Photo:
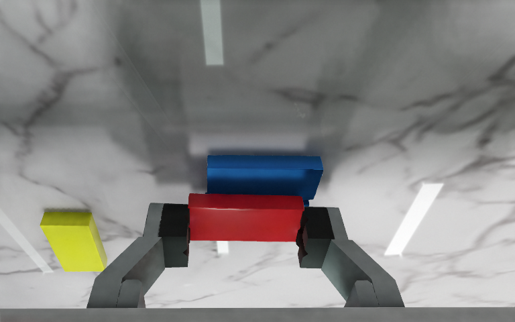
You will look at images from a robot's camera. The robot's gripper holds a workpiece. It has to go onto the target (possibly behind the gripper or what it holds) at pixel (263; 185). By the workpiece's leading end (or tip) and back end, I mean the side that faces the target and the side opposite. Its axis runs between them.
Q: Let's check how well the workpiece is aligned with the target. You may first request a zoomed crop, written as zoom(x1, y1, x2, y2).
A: zoom(90, 70, 340, 320)
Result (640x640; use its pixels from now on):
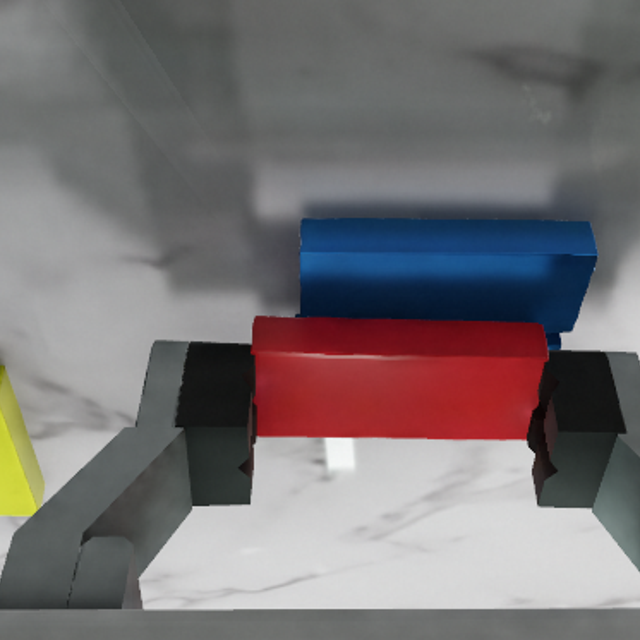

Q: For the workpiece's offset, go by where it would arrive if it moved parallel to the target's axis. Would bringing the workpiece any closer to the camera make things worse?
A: No

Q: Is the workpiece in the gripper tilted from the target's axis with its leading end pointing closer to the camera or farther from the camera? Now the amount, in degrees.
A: Farther, 9°

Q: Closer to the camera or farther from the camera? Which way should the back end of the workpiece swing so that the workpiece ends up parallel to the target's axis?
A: Farther

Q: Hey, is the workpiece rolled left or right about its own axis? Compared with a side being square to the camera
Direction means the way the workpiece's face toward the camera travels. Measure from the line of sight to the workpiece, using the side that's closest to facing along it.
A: Right

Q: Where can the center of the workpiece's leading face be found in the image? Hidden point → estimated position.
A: x=396, y=362

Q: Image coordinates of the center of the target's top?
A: x=445, y=296

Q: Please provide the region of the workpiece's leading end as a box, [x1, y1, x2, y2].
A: [253, 314, 544, 405]

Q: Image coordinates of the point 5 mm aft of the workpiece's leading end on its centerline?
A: x=397, y=387

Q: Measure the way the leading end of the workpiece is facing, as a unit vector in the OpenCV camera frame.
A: [-0.05, -0.65, 0.76]

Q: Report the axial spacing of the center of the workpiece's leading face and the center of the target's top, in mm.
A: 4.7 mm

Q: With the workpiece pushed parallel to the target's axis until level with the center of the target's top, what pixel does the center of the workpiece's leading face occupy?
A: x=394, y=337

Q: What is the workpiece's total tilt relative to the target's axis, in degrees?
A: 9°
